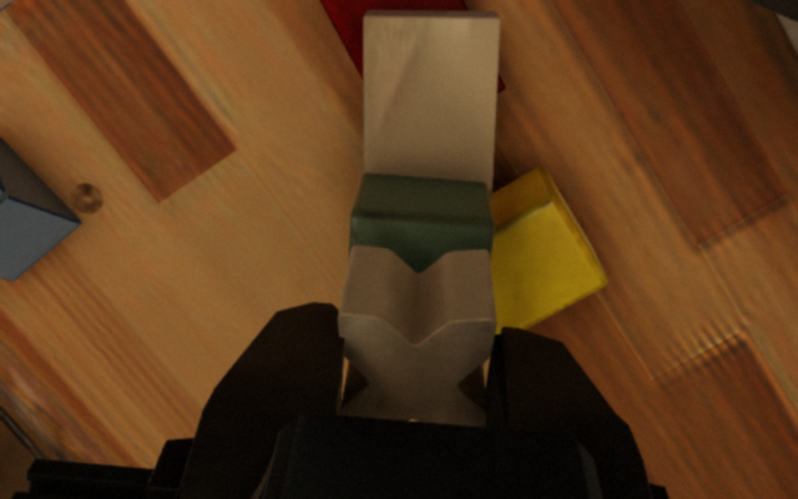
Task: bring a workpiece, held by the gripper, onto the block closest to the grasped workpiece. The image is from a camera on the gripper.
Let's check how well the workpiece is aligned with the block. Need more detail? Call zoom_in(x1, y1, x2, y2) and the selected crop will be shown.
zoom_in(220, 90, 570, 440)
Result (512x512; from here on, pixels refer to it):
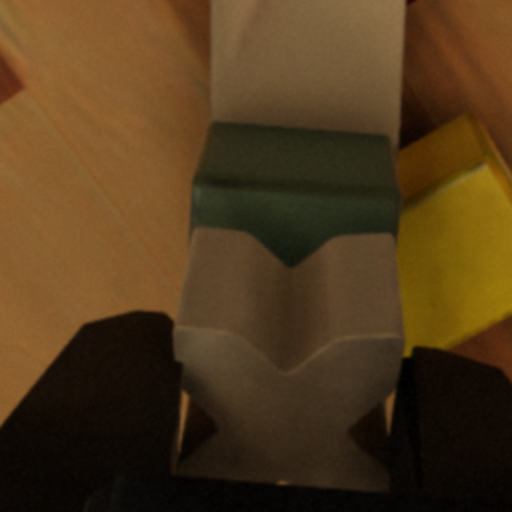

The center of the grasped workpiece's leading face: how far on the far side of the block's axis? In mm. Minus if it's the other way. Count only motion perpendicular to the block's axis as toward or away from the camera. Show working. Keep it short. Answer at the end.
Leading end at (290, 317), block at (289, 284)
Gap along the axis ≈ 18.7 mm
Pushed straight on, it lands at (291, 261)
Its miss has a component of 23.2 px closer to the camera
Scale that way ≈ 6.67 px/mm
Offset = 23.2 / 6.67 = 3.5 mm
Answer: -3.5

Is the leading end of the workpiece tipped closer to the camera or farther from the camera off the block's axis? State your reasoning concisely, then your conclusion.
Leading end at (290, 317)
20 mm back along its center line: (285, 407)
If it were straight, that would be at (288, 391)
The difference has a component of 16.3 px farther from the camera
At about 8.02 px/mm, that's 16.3 / 8.02 = 2.0 mm
Its back end leans asin(2.0 / 20) = 6° that way, so its leading end points closer to the camera
Answer: closer

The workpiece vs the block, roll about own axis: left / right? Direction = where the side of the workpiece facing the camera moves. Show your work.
Across its leading end, its midline runs from (192, 313) to (388, 321)
Matched to the block, that would run from (192, 309) to (387, 325)
So it's rolled about 3° left
Answer: left
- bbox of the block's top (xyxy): [180, 174, 404, 388]
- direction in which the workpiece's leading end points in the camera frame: [0.04, -0.44, 0.90]
